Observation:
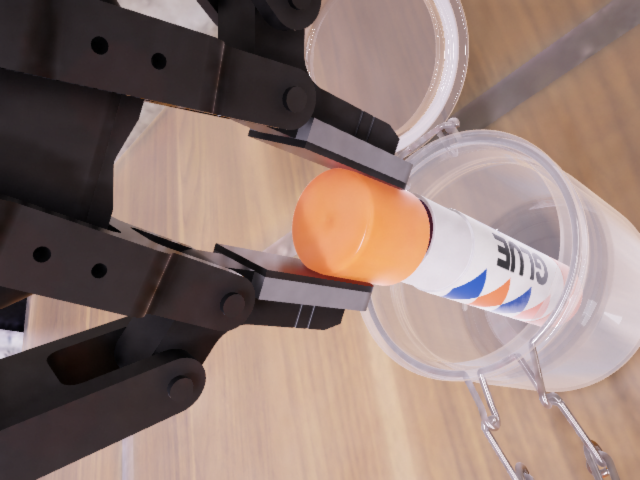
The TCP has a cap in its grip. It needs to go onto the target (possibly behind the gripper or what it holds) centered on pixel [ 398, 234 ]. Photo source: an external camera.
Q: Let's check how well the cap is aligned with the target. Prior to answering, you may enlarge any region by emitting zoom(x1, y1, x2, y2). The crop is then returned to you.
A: zoom(320, 160, 510, 350)
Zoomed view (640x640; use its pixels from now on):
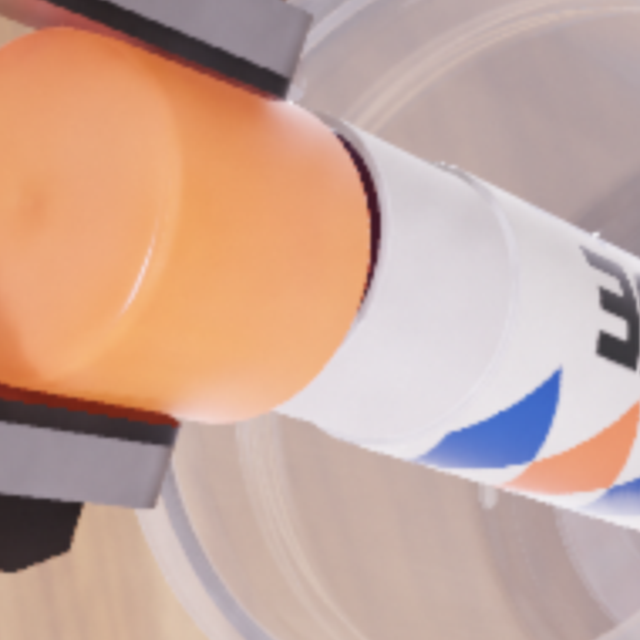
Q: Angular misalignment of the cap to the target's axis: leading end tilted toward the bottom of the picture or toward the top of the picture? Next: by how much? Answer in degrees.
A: Up, 3°
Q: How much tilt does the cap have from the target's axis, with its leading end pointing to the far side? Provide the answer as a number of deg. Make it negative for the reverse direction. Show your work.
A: If it were straight, the cap would be seen about 42° from end-on
It's seen about 38° from end-on
Its rear end leans 42 - 38 = 4° to the near side, so its leading end points to the far side
Answer: 4
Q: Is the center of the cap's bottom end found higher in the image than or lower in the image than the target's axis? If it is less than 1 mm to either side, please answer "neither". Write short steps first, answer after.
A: Leading end at [228, 257], target at [262, 251]
Gap along the axis ≈ 3.9 mm
Pushed straight on, it lands at [257, 269]
Its miss has a component of 18.8 px toward the bottom of the picture
Scale that way ≈ 12.01 px/mm
Offset = 18.8 / 12.01 = 1.6 mm
Answer: Lower
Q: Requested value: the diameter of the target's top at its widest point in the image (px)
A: 301 px
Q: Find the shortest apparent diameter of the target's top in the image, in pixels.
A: 226 px
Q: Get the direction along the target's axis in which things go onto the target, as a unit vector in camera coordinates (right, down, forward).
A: [0.71, 0.24, 0.66]
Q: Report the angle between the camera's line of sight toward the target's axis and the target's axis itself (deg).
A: 41°
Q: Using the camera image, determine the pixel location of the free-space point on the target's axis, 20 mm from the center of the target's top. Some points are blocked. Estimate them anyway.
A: [101, 187]
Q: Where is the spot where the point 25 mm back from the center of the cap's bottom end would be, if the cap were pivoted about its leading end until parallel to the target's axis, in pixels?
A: [13, 175]
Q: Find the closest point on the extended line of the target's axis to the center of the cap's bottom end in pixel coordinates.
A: [233, 239]
